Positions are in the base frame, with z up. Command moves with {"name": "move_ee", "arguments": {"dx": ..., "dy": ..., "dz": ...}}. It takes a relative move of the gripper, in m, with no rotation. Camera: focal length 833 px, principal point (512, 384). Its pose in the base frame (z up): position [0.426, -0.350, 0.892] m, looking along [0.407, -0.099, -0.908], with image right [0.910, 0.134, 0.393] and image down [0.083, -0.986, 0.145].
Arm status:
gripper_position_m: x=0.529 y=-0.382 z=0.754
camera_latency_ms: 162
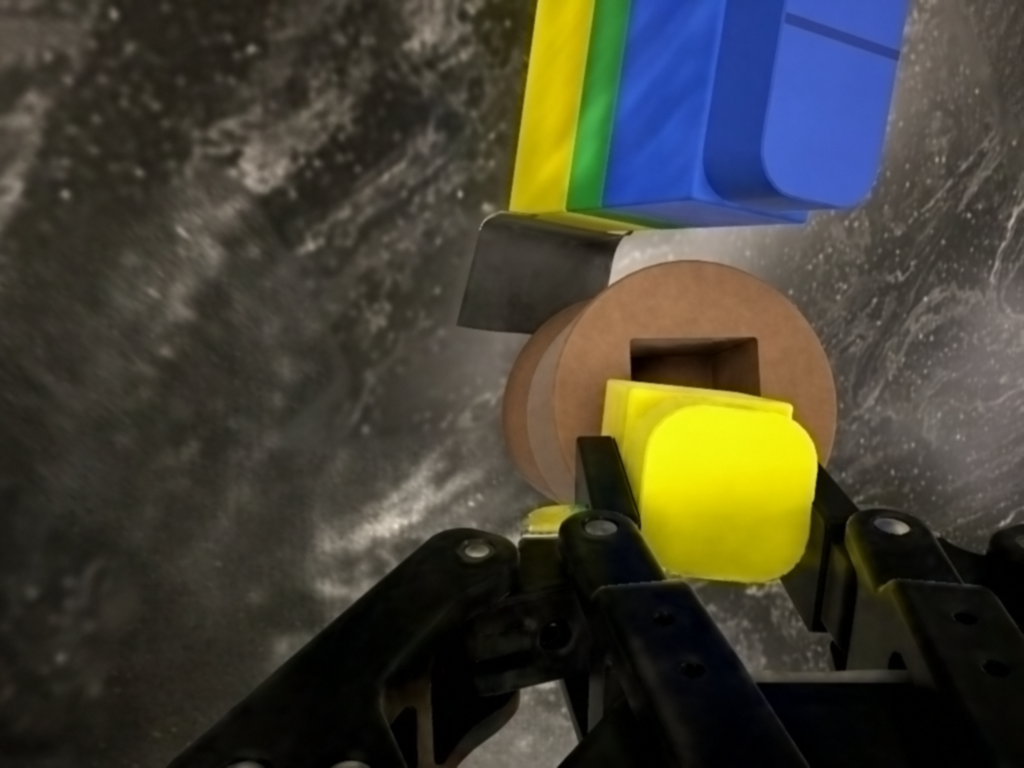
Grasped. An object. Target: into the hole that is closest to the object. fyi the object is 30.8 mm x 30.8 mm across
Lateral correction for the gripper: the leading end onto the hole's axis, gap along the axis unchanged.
{"name": "move_ee", "arguments": {"dx": 0.008, "dy": 0.012, "dz": 0.000}}

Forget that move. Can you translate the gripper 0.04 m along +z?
{"name": "move_ee", "arguments": {"dx": 0.000, "dy": 0.000, "dz": 0.040}}
